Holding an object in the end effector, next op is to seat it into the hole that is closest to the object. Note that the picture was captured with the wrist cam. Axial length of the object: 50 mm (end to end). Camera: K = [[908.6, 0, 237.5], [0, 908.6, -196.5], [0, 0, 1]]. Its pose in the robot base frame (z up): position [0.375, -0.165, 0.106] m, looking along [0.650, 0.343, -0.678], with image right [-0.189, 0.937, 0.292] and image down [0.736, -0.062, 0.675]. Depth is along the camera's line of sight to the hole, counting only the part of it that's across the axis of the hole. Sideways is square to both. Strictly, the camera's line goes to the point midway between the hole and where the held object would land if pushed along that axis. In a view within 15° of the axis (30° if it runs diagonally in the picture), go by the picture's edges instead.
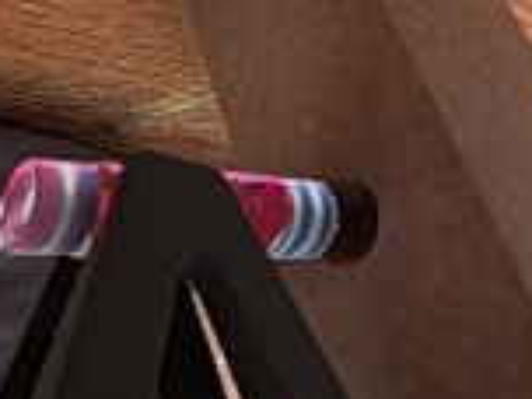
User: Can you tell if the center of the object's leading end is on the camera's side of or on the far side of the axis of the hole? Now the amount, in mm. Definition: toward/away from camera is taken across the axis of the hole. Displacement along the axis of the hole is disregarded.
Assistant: Far side, 4 mm
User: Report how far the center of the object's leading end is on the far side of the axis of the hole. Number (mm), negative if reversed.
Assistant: 4
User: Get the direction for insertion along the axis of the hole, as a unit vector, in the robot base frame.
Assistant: [0.39, 0.92, 0.00]
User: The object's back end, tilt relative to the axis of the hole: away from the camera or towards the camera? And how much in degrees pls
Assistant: Away, 2°
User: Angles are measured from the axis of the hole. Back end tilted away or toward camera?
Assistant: away
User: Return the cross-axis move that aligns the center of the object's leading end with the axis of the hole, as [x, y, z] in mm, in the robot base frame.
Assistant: [-2.9, 1.3, 2.0]
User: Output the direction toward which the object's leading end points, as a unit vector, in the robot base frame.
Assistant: [0.39, 0.92, 0.07]
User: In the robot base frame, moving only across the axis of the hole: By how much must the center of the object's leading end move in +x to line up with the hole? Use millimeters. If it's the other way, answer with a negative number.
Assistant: -3
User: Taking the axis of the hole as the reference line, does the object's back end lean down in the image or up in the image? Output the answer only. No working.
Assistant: Up
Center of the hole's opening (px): (344, 221)
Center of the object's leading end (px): (312, 219)
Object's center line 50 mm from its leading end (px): (14, 205)
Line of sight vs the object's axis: 49°
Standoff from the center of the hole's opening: 3 mm
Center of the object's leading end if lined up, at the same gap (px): (329, 221)
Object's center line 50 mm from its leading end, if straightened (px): (17, 229)
